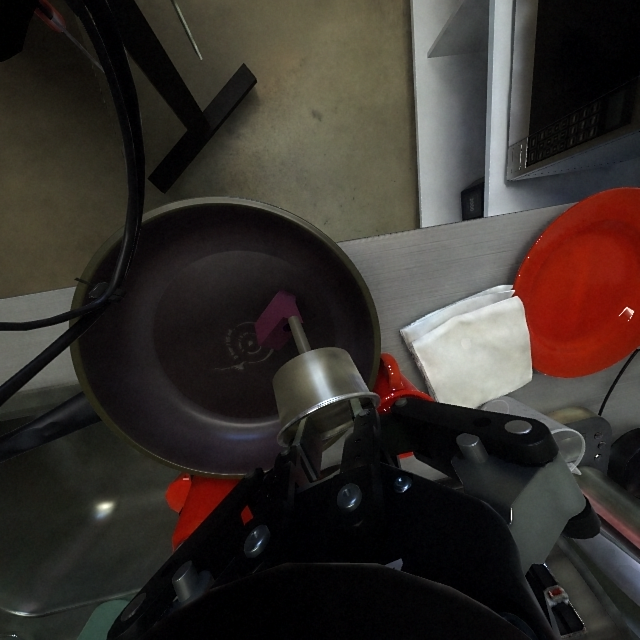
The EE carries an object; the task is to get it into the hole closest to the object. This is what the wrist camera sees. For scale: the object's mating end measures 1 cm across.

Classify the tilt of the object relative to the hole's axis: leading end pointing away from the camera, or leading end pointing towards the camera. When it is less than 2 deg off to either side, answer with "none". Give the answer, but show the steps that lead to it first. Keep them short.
If it were straight, the object would be seen about 48° from end-on
It's seen about 48° from end-on
Its tail end leans 48 - 48 = 0°
So: none

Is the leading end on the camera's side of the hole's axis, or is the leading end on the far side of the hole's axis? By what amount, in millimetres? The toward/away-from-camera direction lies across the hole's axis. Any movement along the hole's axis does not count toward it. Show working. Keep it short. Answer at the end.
Leading end at (293, 319), hole at (288, 327)
Gap along the axis ≈ 0.6 mm
Pushed straight in, it lands at (293, 319)
Its miss has a component of 6.4 px towards the camera
Scale that way ≈ 0.72 px/mm
Offset = 6.4 / 0.72 = 8.9 mm
So: Camera's side, 8.9 mm

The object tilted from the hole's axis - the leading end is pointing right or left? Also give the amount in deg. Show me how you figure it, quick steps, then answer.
Leading end at (293, 319)
50 mm back along its center line: (310, 365)
If it were straight, that would be at (310, 365)
The difference has a component of 0.2 px right
At about 1.32 px/mm, that's 0.2 / 1.32 = 0.2 mm
Its tail end leans asin(0.2 / 50) = 0° that way
So: 0 deg
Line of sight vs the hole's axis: 49 deg
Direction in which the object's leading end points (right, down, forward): [-0.34, -0.70, 0.63]
